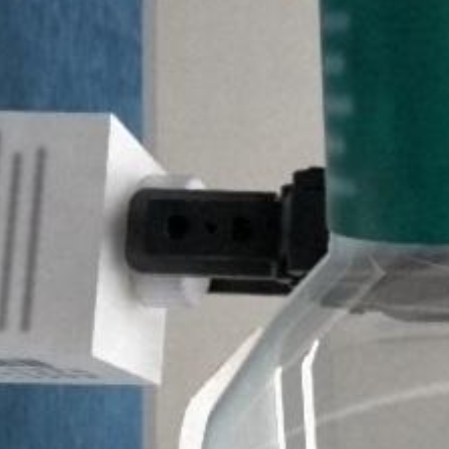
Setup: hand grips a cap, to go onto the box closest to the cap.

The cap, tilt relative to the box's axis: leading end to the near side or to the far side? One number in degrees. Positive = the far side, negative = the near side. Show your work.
If it were straight, the cap would be seen about 74° from end-on
It's seen about 73° from end-on
Its tail end leans 74 - 73 = 1° to the near side, so its leading end points to the far side
Answer: 1
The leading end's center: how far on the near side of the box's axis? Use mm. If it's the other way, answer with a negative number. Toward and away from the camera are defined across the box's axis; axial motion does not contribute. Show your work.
Leading end at (147, 241), box at (137, 259)
Gap along the axis ≈ 2.6 mm
Pushed straight on, it lands at (138, 241)
Its miss has a component of 0.4 px to the far side
Scale that way ≈ 1.09 px/mm
Offset = 0.4 / 1.09 = 0.4 mm
Answer: -0.4
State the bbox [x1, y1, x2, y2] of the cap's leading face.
[126, 174, 167, 308]
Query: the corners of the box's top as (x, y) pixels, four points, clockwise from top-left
(111, 112), (175, 182), (160, 385), (91, 355)
